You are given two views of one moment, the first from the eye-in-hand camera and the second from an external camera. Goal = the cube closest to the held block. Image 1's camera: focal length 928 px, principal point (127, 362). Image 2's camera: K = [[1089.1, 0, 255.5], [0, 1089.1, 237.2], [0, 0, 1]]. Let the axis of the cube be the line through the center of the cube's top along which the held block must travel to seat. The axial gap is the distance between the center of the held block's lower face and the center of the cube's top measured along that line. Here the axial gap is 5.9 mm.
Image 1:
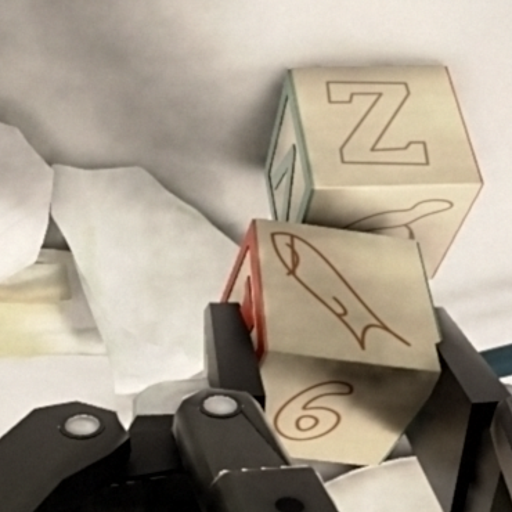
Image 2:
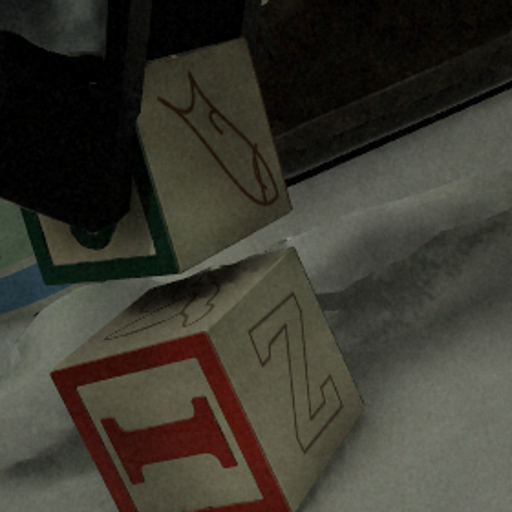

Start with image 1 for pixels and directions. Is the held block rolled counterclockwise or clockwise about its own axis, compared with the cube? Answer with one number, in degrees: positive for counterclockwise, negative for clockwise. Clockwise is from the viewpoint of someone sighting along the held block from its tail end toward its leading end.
-8
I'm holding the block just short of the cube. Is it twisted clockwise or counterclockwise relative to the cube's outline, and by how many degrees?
Clockwise, 8 degrees.
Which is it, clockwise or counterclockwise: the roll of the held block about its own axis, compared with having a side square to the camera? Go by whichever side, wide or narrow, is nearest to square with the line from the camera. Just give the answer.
Clockwise
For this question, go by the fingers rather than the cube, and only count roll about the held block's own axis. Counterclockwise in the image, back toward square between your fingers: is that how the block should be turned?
Yes
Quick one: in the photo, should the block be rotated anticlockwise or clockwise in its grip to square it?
It should be rotated anticlockwise in its grip.
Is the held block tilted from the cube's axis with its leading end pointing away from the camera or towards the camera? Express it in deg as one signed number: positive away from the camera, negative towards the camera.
+9
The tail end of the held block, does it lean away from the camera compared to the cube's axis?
No
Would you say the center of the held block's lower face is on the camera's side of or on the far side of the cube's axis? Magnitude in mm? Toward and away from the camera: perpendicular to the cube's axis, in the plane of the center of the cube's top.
Far side, 1 mm
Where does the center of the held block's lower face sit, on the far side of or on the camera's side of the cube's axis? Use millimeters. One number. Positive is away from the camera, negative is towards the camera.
+1
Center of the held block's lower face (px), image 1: (309, 283)
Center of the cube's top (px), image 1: (376, 239)
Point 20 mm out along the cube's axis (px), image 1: (398, 330)
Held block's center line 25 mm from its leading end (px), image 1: (324, 392)
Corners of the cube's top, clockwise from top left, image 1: (311, 188), (486, 184), (432, 282), (281, 286)
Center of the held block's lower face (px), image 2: (170, 248)
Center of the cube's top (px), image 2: (174, 306)
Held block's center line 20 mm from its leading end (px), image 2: (135, 130)
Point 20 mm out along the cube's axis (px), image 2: (117, 187)
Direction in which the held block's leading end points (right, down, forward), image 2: [0.26, 0.94, 0.20]
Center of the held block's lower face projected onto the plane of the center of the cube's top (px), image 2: (186, 280)
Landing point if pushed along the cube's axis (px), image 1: (304, 258)
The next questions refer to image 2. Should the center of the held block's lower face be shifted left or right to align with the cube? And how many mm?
Left, 3 mm
